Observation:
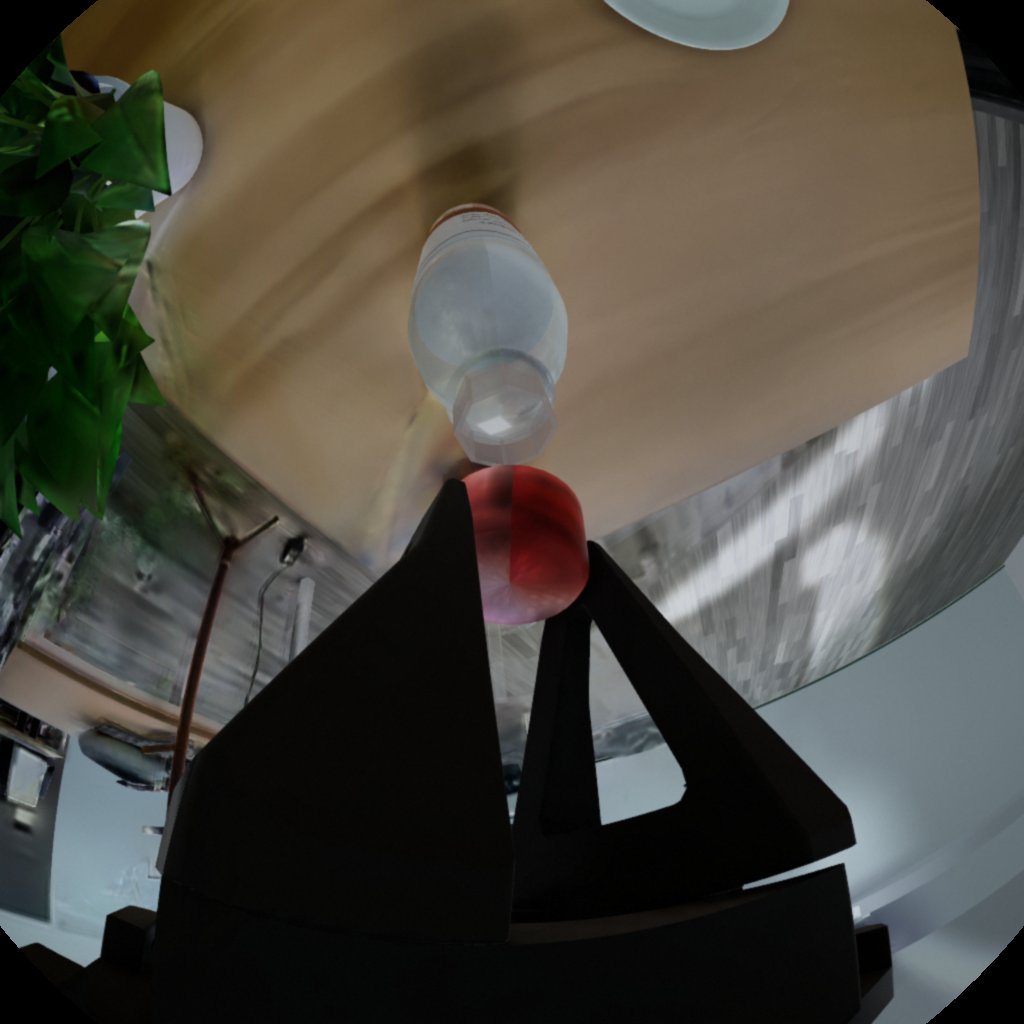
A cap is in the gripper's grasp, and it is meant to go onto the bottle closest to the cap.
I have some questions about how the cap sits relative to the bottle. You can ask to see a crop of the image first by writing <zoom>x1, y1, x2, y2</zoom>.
<zoom>340, 260, 710, 630</zoom>
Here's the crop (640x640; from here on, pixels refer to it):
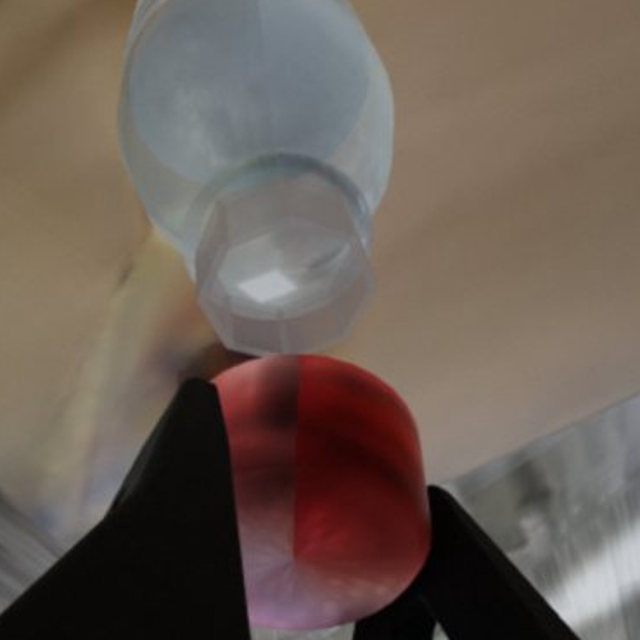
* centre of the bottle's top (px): (287, 294)
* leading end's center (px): (297, 456)
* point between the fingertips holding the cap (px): (300, 468)
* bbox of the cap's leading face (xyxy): [175, 354, 420, 537]
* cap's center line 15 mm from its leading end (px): (295, 545)
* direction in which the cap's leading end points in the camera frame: [0.02, -0.67, 0.74]
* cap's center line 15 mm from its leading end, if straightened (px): (313, 550)
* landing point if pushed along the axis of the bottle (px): (276, 326)

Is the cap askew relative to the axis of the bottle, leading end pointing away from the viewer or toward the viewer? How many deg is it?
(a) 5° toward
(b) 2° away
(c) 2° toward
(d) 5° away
d

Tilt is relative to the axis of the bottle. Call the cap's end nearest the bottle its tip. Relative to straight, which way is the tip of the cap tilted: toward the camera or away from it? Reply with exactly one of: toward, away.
away

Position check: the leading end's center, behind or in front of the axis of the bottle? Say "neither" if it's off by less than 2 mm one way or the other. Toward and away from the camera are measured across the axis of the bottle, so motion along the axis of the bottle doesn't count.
behind

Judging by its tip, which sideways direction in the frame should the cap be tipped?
Left

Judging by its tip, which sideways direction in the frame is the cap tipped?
Right
